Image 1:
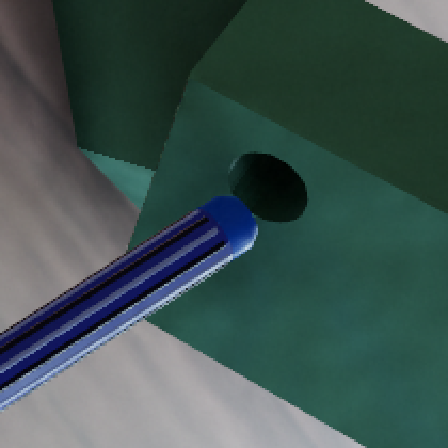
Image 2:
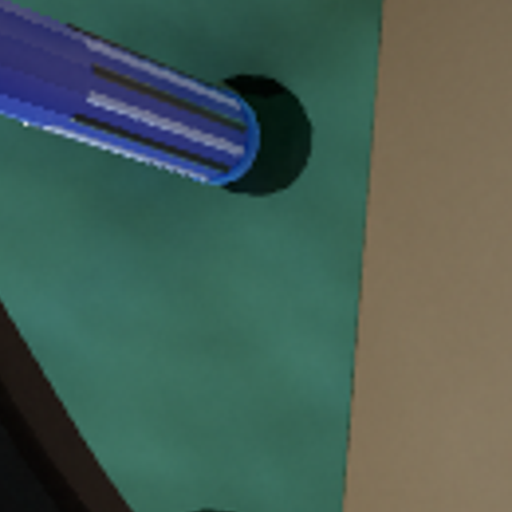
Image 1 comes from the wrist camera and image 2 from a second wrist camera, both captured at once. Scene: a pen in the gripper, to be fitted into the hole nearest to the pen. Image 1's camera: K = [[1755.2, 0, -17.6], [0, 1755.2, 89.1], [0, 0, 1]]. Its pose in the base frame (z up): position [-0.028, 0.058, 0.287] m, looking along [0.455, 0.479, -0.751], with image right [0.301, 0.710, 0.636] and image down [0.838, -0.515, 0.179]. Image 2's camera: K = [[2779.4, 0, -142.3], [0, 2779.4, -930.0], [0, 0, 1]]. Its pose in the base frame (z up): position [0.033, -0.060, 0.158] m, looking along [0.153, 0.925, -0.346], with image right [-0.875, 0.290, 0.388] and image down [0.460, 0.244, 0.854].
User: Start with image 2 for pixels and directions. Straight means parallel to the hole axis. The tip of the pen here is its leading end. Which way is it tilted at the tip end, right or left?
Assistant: right

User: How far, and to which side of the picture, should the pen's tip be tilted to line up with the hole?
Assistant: 18° to the left

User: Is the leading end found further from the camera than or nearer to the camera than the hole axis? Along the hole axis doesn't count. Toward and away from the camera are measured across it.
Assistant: Nearer

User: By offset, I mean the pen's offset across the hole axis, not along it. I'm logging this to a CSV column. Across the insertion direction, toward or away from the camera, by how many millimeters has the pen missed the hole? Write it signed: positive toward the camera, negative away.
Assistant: 0.7

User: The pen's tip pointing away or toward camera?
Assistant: away
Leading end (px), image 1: x=243, y=215
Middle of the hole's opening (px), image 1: x=267, y=187
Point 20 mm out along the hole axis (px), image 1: x=188, y=303
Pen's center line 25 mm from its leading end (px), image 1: x=53, y=338
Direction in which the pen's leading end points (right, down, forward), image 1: [0.83, -0.49, 0.26]
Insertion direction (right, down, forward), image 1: [0.51, -0.54, 0.67]
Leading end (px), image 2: x=222, y=138
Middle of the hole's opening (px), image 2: x=251, y=135
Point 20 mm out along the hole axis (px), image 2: x=241, y=243
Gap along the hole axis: 3.4 mm
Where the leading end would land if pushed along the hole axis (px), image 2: x=224, y=121
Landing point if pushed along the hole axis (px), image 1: x=256, y=197
